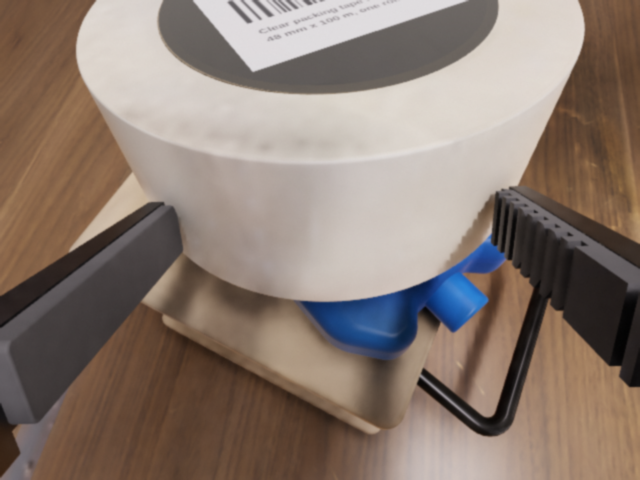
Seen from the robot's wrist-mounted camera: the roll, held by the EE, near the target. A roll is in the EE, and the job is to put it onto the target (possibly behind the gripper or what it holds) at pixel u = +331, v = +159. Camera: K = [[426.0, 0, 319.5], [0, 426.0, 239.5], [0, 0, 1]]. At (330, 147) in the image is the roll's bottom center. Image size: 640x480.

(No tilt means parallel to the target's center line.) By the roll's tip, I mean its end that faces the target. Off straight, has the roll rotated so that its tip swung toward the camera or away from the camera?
Toward the camera

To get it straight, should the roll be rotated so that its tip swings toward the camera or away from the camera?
Away from the camera

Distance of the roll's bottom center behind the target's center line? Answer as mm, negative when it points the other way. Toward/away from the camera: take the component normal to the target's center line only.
-6
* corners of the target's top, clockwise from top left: (156, 114), (304, 25), (538, 213), (371, 362)
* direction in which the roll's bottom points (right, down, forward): [0.04, 0.60, 0.80]
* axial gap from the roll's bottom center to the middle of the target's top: 15 mm
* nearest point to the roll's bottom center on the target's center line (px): (330, 133)
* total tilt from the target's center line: 11°
